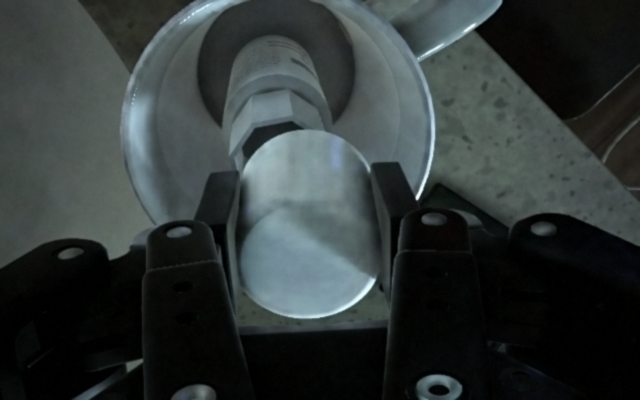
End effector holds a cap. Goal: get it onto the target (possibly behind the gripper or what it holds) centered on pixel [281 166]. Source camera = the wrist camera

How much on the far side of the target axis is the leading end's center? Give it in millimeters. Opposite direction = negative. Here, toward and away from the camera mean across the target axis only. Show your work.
Leading end at (307,188), target at (281,166)
Gap along the axis ≈ 10.7 mm
Pushed straight on, it lands at (304,174)
Its miss has a component of 11.6 px away from the camera
Scale that way ≈ 3.47 px/mm
Offset = 11.6 / 3.47 = 3.3 mm
Final answer: 3.3
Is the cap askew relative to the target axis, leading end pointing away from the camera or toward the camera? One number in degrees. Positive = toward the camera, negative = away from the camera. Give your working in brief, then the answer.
Leading end at (307,188)
30 mm back along its center line: (308,250)
If it were straight, that would be at (316,236)
The difference has a component of 13.4 px away from the camera
At about 4.1 px/mm, that's 13.4 / 4.1 = 3.3 mm
Its back end leans asin(3.3 / 30) = 6° that way, so its leading end points toward the camera
Final answer: 6
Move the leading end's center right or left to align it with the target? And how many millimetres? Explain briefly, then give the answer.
Leading end at (307,188), target at (281,166)
Gap along the axis ≈ 10.7 mm
Pushed straight on, it lands at (304,174)
Its miss has a component of 20.7 px right
Scale that way ≈ 3.68 px/mm
Offset = 20.7 / 3.68 = 5.6 mm
Final answer: left, 5.6 mm
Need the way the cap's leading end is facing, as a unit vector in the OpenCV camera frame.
[-0.03, -0.48, 0.88]
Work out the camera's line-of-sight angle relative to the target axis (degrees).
19°
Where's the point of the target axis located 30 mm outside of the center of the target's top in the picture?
(286,208)
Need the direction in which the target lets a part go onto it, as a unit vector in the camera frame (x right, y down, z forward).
[-0.09, -0.37, 0.93]
